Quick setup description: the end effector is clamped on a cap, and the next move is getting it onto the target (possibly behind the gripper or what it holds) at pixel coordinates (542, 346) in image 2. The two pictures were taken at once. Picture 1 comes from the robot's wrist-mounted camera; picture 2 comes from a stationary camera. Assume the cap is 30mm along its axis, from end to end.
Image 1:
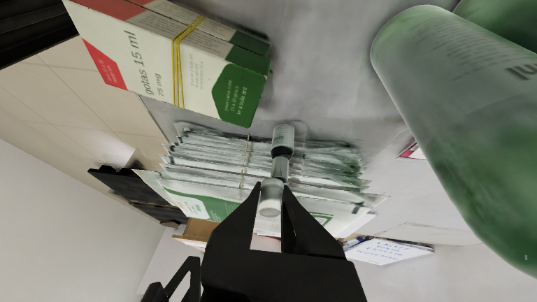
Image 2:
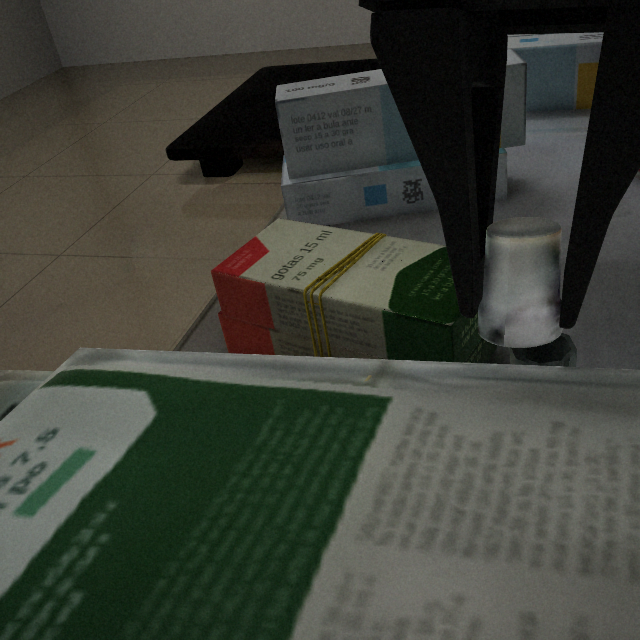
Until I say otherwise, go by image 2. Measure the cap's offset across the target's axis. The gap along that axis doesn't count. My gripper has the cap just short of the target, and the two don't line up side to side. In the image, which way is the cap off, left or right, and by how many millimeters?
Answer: Left, 6.1 mm
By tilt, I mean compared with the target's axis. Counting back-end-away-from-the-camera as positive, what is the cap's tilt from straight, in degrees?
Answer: 10 degrees
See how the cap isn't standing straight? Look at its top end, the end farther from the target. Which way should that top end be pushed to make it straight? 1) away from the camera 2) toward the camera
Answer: 2
